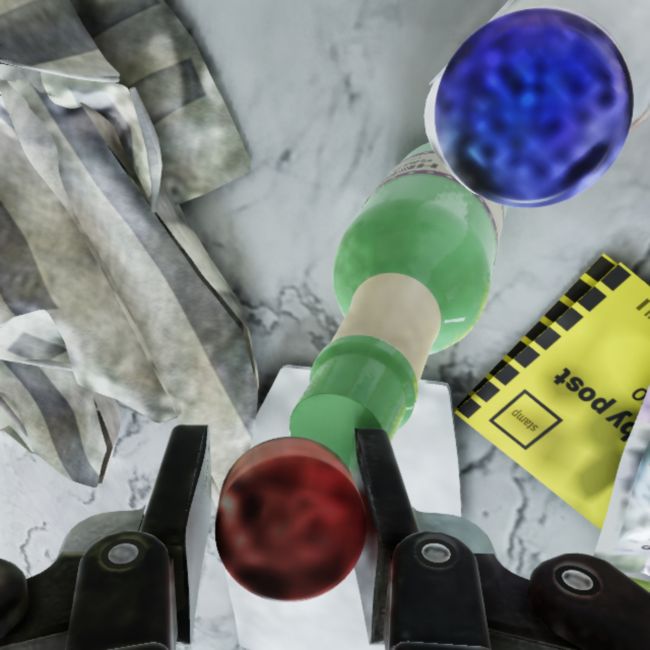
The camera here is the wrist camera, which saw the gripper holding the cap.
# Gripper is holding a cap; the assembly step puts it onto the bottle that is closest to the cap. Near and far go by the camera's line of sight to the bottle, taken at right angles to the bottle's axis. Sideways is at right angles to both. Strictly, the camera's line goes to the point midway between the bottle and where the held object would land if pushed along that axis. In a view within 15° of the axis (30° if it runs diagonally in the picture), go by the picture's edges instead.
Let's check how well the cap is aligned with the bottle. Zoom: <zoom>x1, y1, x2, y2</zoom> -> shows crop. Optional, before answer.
<zoom>160, 280, 480, 600</zoom>
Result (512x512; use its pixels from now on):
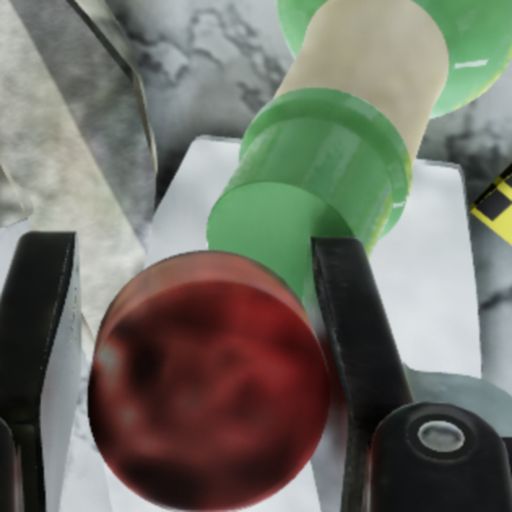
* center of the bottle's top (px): (281, 251)
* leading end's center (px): (205, 357)
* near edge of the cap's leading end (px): (246, 255)
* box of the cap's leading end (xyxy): [93, 249, 314, 463]
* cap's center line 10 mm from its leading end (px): (211, 393)
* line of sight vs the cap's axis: 21 deg
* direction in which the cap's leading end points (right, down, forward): [-0.11, -0.12, 0.99]
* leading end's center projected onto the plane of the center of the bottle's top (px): (277, 231)

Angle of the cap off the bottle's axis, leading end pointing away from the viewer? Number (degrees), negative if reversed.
30

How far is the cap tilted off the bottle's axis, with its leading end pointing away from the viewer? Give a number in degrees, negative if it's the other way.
30

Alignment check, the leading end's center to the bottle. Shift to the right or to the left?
right

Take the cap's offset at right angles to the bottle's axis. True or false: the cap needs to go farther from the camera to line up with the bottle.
True

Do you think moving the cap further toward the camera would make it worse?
Yes

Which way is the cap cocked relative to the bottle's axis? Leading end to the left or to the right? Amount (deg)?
14 deg left
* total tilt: 32 deg
